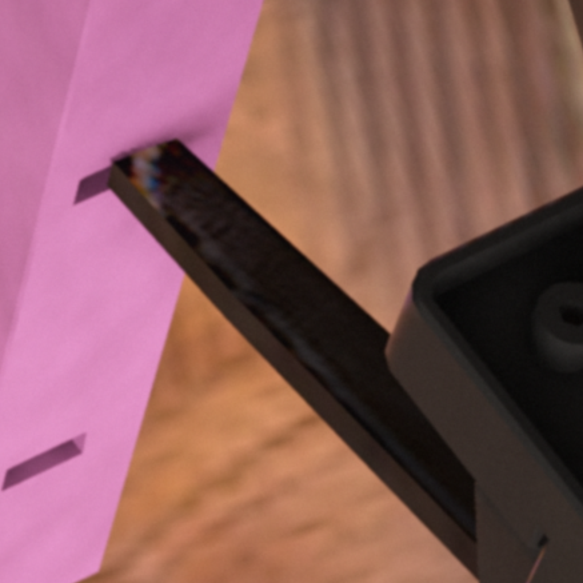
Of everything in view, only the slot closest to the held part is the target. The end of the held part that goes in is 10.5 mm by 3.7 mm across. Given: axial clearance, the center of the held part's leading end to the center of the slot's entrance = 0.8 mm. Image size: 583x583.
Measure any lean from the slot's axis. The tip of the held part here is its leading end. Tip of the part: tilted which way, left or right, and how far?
6° to the left
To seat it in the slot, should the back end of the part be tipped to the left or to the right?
left
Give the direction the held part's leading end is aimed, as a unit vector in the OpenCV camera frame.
[-0.60, -0.62, 0.51]
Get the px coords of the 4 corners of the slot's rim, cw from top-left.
(79, 179), (168, 139), (160, 167), (72, 206)
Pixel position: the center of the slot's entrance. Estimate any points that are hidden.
(120, 172)
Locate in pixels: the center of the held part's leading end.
(142, 161)
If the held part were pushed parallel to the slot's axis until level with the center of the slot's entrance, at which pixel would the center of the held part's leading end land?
(137, 156)
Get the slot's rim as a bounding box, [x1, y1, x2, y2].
[72, 139, 168, 206]
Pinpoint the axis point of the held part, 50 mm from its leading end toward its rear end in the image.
(439, 462)
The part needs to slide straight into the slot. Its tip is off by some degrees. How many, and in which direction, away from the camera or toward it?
6 degrees, away from the camera.
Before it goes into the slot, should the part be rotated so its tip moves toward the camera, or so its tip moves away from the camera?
It should be rotated so its tip moves toward the camera.
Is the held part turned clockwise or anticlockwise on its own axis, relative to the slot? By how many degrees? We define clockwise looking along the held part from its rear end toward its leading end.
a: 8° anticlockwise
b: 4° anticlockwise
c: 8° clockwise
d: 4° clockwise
c
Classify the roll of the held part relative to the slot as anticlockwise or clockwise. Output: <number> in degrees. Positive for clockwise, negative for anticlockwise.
8
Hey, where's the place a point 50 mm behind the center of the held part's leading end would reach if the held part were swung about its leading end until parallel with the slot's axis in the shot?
(413, 508)
